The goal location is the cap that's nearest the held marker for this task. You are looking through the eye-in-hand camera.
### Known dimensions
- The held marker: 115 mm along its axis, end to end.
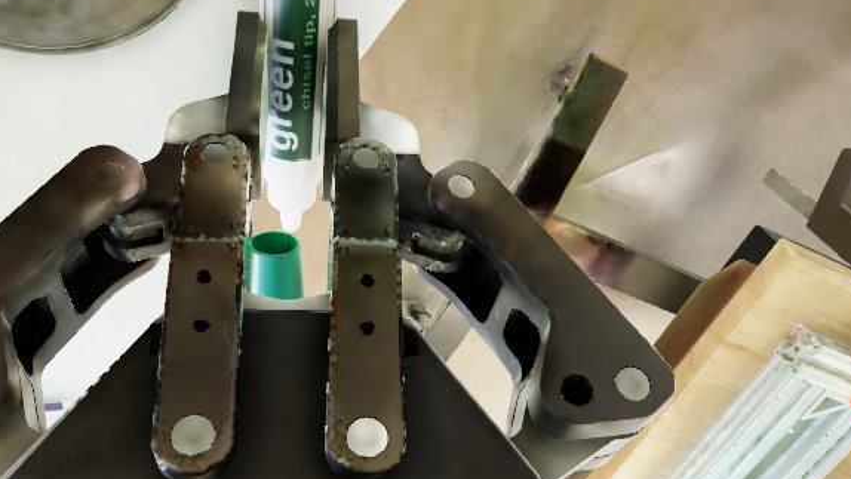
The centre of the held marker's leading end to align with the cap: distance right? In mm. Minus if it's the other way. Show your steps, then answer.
Leading end at (290, 231), cap at (274, 243)
Gap along the axis ≈ 5.2 mm
Pushed straight in, it lands at (290, 247)
Its miss has a component of 16.0 px right
Scale that way ≈ 3.51 px/mm
Offset = 16.0 / 3.51 = 4.6 mm
So: -4.6
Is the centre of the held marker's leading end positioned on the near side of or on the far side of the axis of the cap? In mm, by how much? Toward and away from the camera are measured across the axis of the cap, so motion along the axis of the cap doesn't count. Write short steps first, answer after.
Leading end at (290, 231), cap at (274, 243)
Gap along the axis ≈ 5.2 mm
Pushed straight in, it lands at (290, 247)
Its miss has a component of 3.7 px to the near side
Scale that way ≈ 1.75 px/mm
Offset = 3.7 / 1.75 = 2.1 mm
So: 2.1 mm to the near side
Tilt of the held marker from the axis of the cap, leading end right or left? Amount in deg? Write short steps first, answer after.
Leading end at (290, 231)
50 mm back along its center line: (296, 74)
If it were straight, that would be at (293, 55)
The difference has a component of 2.4 px right
At about 4.14 px/mm, that's 2.4 / 4.14 = 0.6 mm
Its rear end leans asin(0.6 / 50) = 1° that way, so its leading end points left
So: 1° left
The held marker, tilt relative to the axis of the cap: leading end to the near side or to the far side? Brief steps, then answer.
If it were straight, the held marker would be seen about 61° from end-on
It's seen about 48° from end-on
Its rear end leans 61 - 48 = 13° to the near side, so its leading end points to the far side
So: Far side
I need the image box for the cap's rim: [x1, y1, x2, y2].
[251, 232, 297, 254]
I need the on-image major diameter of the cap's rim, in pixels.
46
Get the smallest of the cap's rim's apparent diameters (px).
23
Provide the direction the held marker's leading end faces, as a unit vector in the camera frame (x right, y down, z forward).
[-0.11, 0.70, 0.70]
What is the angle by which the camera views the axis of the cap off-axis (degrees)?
60
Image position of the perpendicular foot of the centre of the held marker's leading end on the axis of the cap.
(274, 227)
